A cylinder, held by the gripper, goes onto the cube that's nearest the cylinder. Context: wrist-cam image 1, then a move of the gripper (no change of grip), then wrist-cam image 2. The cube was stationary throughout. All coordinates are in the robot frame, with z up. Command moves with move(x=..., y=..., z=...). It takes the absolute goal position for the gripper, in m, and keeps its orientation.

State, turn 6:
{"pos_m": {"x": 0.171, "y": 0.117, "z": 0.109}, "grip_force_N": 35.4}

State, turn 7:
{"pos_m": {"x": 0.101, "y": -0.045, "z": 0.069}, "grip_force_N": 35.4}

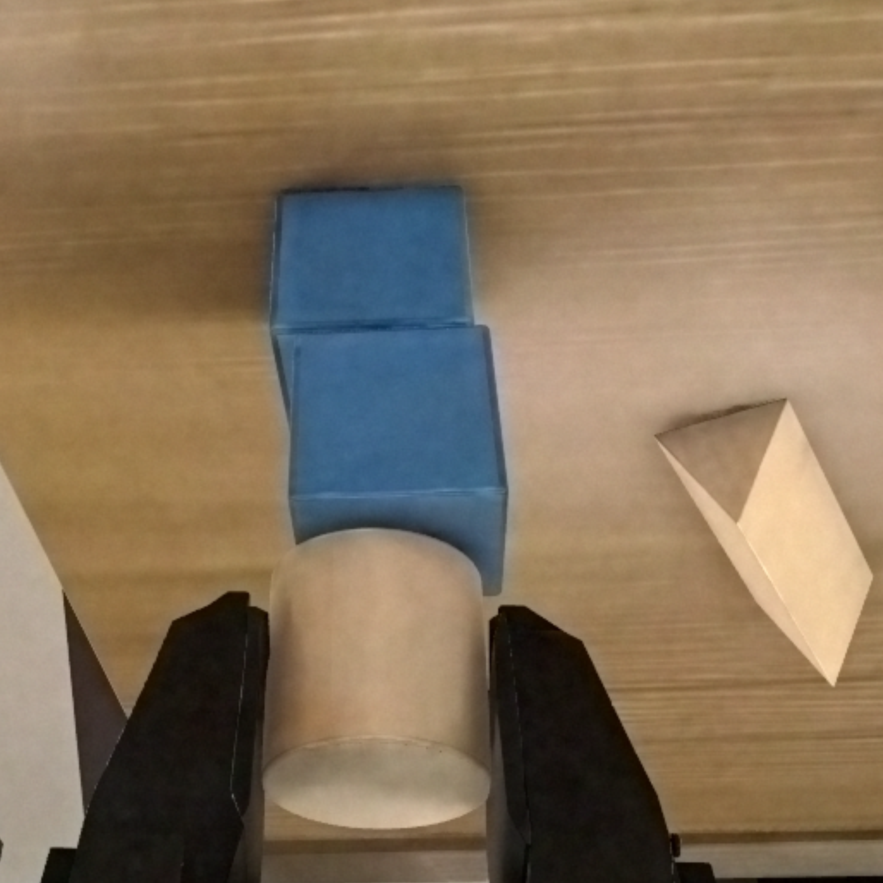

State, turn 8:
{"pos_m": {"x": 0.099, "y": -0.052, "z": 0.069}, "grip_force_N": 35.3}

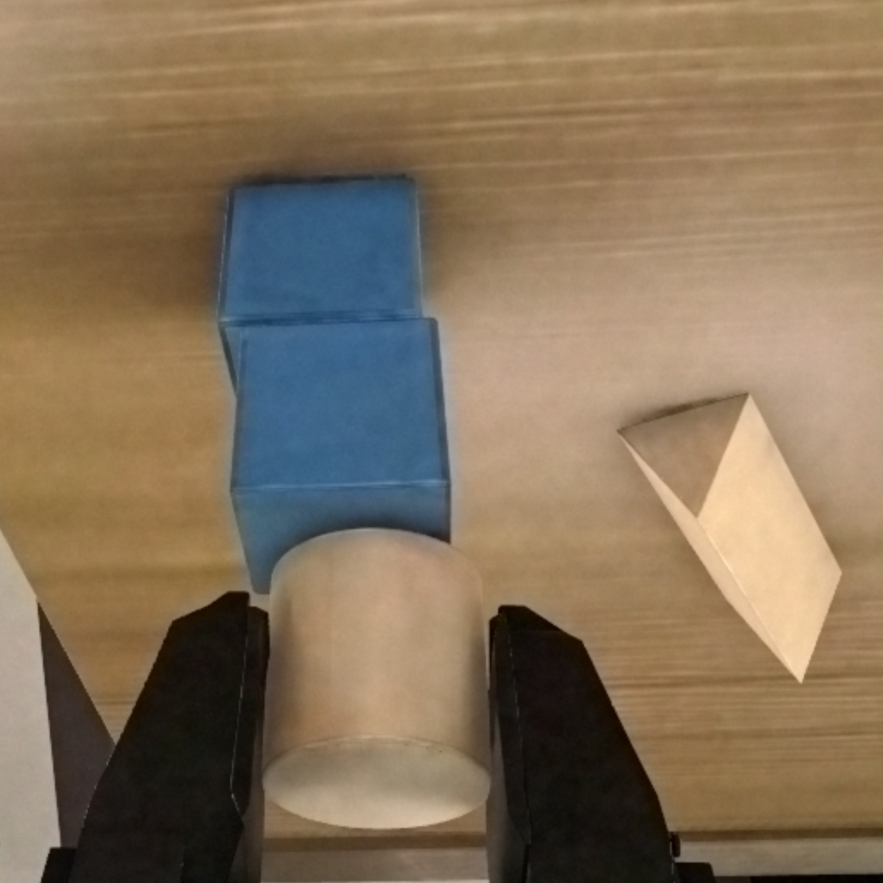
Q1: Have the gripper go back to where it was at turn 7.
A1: move(x=0.101, y=-0.045, z=0.069)
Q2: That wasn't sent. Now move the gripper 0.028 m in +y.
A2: move(x=0.099, y=-0.024, z=0.069)
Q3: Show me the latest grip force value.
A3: 35.3 N
